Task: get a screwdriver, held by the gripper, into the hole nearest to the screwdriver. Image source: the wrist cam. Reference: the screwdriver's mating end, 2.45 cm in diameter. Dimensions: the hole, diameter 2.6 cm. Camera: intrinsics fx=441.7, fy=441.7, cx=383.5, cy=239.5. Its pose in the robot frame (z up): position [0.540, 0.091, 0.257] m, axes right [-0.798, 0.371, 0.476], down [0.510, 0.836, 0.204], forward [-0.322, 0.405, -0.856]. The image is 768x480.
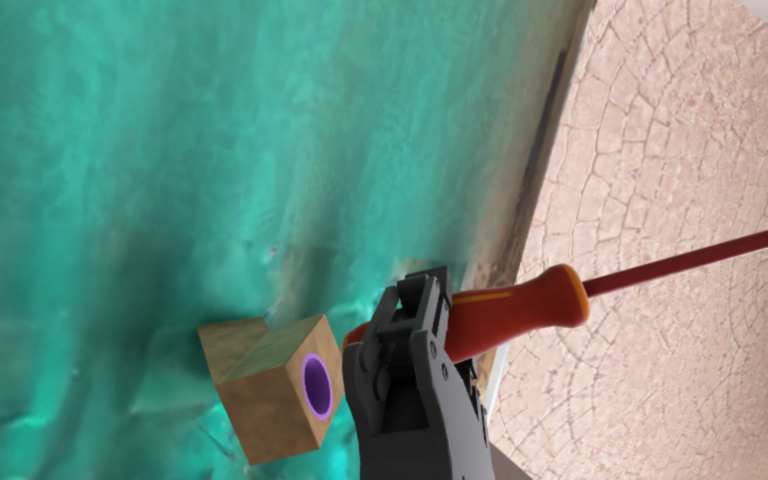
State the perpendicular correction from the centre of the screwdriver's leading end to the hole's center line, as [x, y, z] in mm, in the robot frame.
[-4.2, 17.2, -6.3]
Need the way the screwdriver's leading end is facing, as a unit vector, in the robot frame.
[0.84, -0.02, -0.54]
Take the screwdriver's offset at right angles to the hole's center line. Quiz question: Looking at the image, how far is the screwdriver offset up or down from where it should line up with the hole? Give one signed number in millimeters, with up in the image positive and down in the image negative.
+8.6 mm
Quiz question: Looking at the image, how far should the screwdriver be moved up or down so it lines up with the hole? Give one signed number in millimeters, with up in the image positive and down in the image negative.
-8.6 mm
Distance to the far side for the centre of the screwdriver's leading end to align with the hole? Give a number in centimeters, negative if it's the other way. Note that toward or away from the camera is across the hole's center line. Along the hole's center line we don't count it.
+1.67
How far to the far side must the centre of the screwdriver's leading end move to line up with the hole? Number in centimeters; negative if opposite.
+1.67
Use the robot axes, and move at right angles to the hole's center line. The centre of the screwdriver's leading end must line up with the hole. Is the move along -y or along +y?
+y
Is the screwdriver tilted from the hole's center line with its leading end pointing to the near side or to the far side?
near side
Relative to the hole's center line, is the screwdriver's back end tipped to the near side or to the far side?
far side
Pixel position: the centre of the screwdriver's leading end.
(345, 357)
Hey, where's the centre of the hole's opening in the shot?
(317, 385)
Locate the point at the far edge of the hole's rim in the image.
(328, 382)
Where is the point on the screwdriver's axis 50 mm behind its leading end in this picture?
(457, 326)
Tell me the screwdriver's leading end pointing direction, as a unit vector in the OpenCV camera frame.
[-0.93, 0.31, 0.18]
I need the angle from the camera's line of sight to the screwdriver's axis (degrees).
71°
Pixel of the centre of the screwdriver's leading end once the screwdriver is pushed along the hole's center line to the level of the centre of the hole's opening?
(298, 371)
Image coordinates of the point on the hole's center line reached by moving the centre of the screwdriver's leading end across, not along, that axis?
(362, 373)
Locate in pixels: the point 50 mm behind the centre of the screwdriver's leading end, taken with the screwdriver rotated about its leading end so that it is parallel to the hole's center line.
(456, 325)
